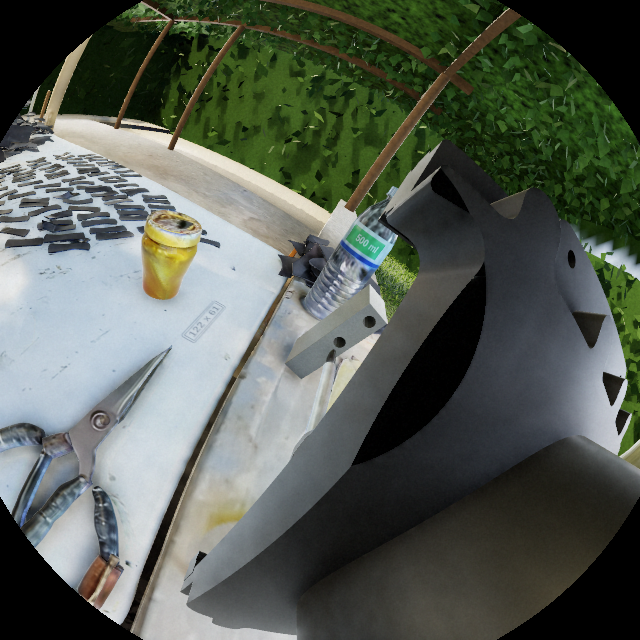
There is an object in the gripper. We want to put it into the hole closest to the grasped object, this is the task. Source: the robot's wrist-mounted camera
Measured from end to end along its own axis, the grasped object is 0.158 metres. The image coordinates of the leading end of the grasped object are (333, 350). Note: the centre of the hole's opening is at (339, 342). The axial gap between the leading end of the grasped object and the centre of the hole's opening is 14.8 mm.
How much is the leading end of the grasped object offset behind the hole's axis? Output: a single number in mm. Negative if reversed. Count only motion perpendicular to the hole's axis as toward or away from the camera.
0
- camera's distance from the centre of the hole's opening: 22.2 cm
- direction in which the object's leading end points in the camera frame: [0.18, -0.44, 0.88]
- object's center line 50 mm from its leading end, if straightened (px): (323, 391)
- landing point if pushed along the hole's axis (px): (335, 341)
